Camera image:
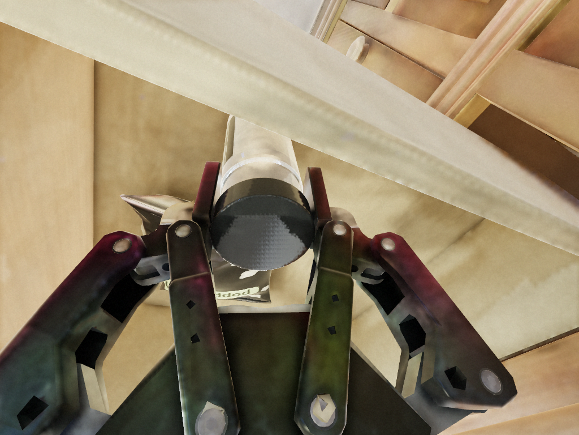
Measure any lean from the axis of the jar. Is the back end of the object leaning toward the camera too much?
Yes
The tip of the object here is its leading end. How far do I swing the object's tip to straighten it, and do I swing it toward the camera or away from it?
3.5°, toward the camera
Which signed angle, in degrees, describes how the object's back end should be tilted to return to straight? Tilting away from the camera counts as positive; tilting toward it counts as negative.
+3.5°
